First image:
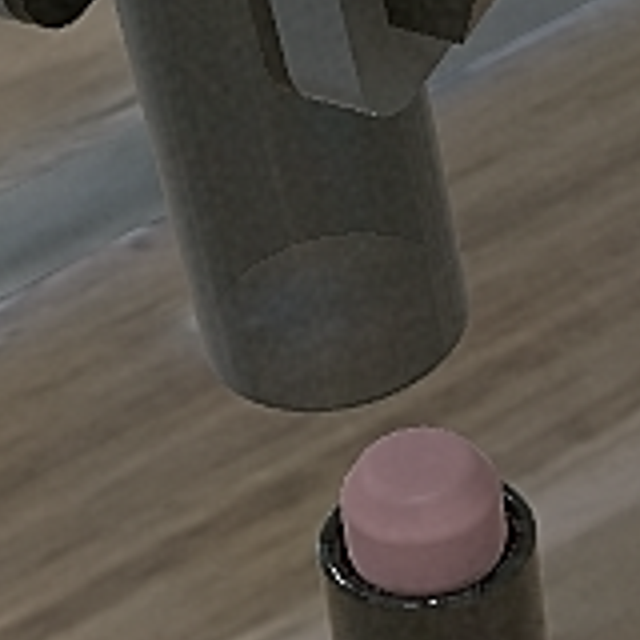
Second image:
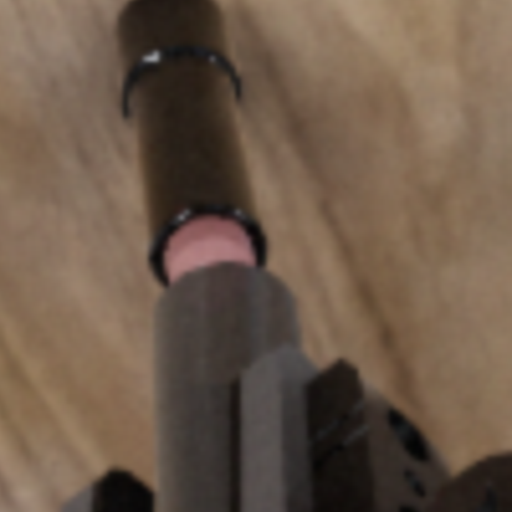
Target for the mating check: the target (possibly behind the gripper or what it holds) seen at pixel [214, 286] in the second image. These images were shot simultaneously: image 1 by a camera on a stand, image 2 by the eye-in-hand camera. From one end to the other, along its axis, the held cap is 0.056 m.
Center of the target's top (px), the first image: (415, 459)
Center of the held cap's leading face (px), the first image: (336, 320)
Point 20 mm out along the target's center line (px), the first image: (384, 230)
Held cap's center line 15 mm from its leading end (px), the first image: (297, 151)
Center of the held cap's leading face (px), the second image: (226, 325)
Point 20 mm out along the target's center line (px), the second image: (232, 384)
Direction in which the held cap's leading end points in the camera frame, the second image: [-0.06, -0.51, 0.86]
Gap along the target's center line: 14 mm
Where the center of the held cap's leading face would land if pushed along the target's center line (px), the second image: (214, 260)
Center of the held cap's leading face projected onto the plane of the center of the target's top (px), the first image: (359, 475)

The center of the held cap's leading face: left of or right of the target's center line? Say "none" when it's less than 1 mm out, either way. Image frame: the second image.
none

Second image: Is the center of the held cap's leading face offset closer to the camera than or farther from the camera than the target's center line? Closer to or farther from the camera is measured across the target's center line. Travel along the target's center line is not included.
Closer

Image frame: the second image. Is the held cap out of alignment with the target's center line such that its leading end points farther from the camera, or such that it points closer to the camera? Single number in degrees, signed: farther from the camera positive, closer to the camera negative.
5

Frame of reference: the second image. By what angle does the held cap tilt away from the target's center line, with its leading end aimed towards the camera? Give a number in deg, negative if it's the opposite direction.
-5

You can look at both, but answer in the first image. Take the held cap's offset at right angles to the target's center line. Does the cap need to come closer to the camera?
No.

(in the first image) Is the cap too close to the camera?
Yes.

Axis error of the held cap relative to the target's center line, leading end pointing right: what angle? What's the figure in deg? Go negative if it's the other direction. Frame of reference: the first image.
3

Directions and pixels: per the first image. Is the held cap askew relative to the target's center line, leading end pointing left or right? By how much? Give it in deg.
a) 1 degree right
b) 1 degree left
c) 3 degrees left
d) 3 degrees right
d
